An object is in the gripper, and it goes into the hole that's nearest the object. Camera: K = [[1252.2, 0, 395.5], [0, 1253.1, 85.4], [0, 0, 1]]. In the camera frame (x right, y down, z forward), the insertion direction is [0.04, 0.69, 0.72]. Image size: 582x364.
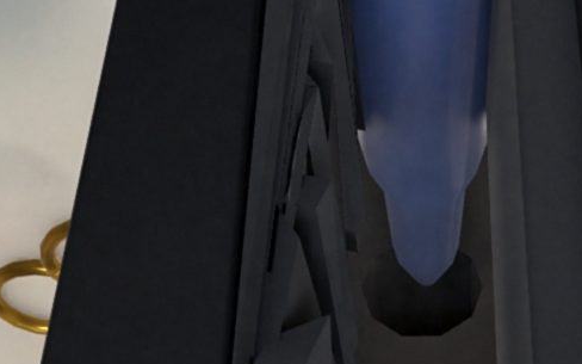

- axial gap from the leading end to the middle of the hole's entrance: 2 mm
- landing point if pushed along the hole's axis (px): (426, 288)
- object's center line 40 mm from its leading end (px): (421, 50)
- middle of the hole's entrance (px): (421, 286)
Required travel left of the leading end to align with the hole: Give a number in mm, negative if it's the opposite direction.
0
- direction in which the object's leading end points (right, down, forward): [0.03, 0.52, 0.86]
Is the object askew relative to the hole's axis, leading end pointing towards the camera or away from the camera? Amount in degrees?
away, 13°
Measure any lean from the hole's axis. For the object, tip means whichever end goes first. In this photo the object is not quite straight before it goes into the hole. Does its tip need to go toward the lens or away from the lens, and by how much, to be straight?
Toward the lens, 13°
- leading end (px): (426, 276)
